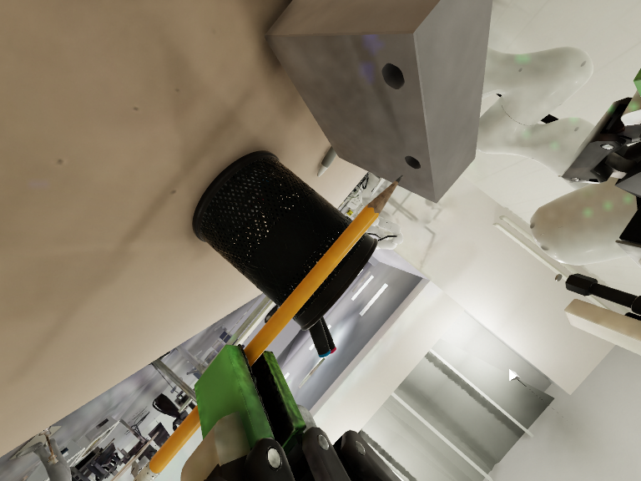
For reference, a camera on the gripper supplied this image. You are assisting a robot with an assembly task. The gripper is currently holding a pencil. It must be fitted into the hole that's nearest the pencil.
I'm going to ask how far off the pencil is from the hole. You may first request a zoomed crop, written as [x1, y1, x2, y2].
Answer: [350, 130, 450, 230]
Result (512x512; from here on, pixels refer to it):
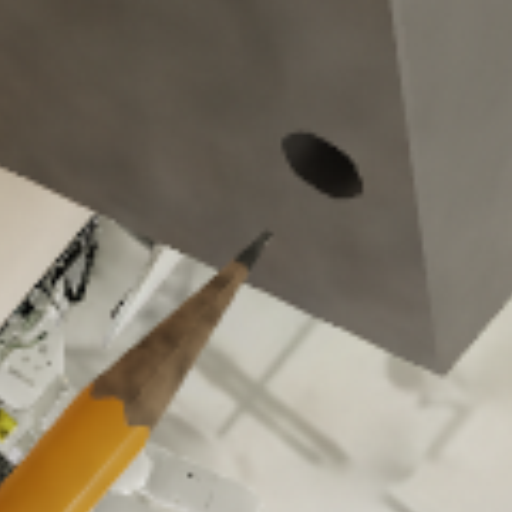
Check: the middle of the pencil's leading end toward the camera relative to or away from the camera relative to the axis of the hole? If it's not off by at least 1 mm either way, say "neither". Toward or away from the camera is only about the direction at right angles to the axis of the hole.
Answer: Away
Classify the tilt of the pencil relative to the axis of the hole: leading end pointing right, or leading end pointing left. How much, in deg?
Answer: 0 deg
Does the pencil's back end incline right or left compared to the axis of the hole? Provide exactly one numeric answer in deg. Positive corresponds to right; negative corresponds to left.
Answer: 0
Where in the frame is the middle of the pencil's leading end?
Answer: x=269, y=232
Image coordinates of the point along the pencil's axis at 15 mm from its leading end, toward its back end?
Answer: x=153, y=370
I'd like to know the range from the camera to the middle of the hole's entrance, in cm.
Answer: 10.7 cm
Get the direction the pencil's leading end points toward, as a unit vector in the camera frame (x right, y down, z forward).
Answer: [0.65, -0.76, -0.02]
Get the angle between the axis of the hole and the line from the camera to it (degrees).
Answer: 64 deg
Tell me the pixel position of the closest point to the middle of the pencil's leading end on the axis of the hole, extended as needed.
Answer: x=276, y=220
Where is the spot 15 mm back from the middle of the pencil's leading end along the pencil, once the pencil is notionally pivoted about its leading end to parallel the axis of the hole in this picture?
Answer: x=153, y=370
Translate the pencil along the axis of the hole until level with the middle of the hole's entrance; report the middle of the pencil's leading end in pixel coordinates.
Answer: x=313, y=179
